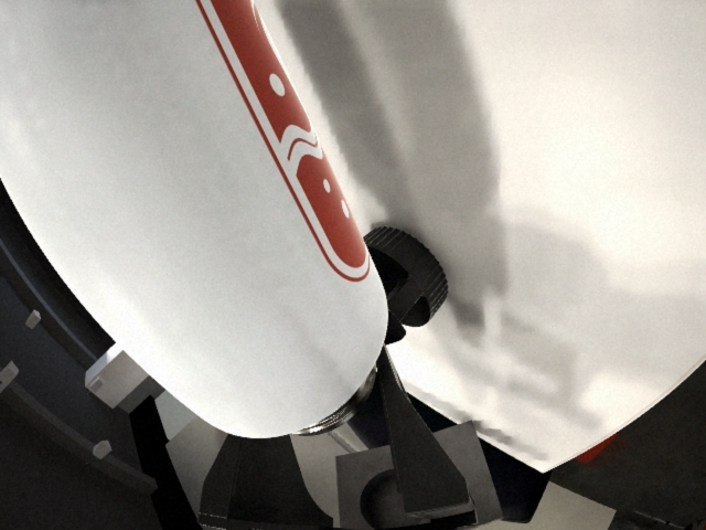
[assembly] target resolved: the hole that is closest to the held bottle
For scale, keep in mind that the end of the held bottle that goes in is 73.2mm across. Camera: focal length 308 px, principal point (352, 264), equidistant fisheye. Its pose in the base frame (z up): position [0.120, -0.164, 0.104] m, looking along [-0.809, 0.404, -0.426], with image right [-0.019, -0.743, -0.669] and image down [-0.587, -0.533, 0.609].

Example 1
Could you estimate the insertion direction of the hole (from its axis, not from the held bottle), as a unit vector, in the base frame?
[-0.90, -0.45, 0.00]
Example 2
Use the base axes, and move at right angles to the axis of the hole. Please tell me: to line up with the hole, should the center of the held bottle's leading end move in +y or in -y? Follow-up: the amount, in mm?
+y, 3.3 mm
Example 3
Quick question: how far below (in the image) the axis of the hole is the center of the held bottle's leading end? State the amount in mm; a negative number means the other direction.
-16.4
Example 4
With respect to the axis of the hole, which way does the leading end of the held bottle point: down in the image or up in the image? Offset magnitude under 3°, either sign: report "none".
none
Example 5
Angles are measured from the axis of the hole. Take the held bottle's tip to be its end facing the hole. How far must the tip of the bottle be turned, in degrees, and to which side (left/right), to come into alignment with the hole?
2 degrees, left
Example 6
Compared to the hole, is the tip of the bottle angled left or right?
Right.
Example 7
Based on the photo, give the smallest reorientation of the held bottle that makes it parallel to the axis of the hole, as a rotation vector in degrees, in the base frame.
[0, 0, -2]
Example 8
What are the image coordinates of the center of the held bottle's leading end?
(318, 380)
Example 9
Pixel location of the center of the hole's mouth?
(394, 500)
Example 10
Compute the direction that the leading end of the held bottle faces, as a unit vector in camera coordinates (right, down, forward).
[0.37, 0.77, 0.52]
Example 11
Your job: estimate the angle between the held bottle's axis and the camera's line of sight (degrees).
44°
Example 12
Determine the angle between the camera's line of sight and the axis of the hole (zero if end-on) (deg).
17°
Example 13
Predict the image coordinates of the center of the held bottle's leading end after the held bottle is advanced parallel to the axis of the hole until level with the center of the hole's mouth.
(413, 483)
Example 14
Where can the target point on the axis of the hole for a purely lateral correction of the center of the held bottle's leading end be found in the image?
(273, 415)
